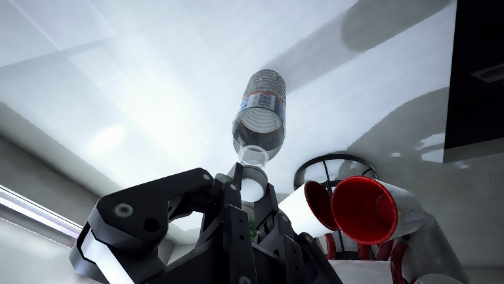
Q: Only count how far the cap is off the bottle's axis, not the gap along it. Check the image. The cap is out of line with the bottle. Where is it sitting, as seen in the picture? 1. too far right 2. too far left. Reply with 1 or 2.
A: 1
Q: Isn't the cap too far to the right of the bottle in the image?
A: Yes
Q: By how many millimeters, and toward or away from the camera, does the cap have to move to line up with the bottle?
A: 4 mm away from the camera.
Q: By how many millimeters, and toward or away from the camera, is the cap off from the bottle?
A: 4 mm toward the camera.
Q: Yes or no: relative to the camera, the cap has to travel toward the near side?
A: No
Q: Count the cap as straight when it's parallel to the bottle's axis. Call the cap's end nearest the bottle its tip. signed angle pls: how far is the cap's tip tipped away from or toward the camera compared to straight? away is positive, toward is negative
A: +7°
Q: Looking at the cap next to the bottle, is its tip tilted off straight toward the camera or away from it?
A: Its tip is tilted off away from the camera.
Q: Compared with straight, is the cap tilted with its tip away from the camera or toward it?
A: It's tilted with its tip away from the camera.
